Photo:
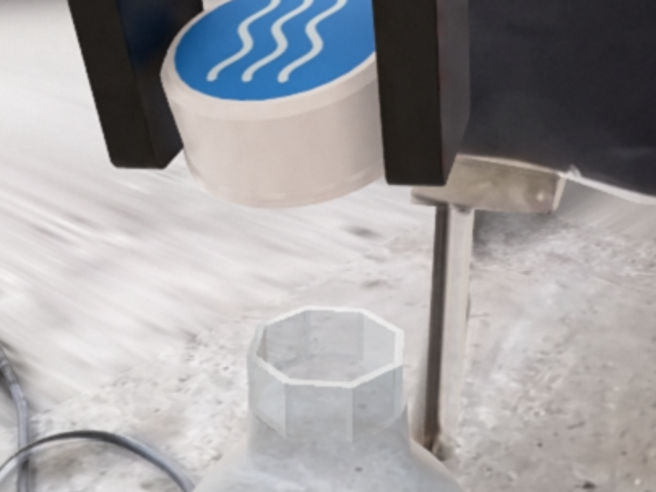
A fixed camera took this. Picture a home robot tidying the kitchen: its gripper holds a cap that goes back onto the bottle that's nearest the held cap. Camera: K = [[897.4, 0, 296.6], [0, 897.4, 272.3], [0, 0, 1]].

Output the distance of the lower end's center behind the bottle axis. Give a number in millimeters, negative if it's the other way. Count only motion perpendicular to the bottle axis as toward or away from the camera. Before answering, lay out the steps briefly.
Lower end at (301, 129), bottle at (326, 343)
Gap along the axis ≈ 38.3 mm
Pushed straight on, it lands at (305, 372)
Its miss has a component of 29.0 px toward the viewer
Scale that way ≈ 3.41 px/mm
Offset = 29.0 / 3.41 = 8.5 mm
=> -8.5
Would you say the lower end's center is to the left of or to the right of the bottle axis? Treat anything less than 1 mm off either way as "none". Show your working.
Lower end at (301, 129), bottle at (326, 343)
Gap along the axis ≈ 38.3 mm
Pushed straight on, it lands at (305, 372)
Its miss has a component of 21.4 px to the left
Scale that way ≈ 6.41 px/mm
Offset = 21.4 / 6.41 = 3.3 mm
=> Left
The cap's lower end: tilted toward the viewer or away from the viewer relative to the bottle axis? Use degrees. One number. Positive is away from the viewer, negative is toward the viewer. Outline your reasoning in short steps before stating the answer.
If it were straight, the cap would be seen about 73° from end-on
It's seen about 55° from end-on
Its top leans 73 - 55 = 18° toward the viewer, so its lower end points away from the viewer
=> 18
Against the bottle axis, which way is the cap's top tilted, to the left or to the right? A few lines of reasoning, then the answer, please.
Lower end at (301, 129)
10 mm back along its center line: (286, 64)
If it were straight, that would be at (300, 53)
The difference has a component of 13.3 px to the left
At about 7.91 px/mm, that's 13.3 / 7.91 = 1.7 mm
Its top leans asin(1.7 / 10) = 10° that way, so its lower end points to the right
=> Left
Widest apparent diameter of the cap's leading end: 240 px
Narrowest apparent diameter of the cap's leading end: 139 px
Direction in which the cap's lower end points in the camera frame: [0.19, 0.69, 0.69]
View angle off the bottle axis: 59 degrees
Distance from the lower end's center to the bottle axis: 9.1 mm
